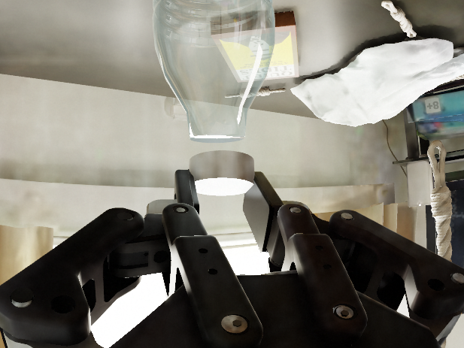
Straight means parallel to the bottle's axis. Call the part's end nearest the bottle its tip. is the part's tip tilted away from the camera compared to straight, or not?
yes
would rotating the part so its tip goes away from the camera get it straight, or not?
no
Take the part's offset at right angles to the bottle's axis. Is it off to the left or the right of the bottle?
right
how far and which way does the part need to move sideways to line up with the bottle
1.6 mm left
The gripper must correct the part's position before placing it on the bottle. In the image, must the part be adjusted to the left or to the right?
To the left
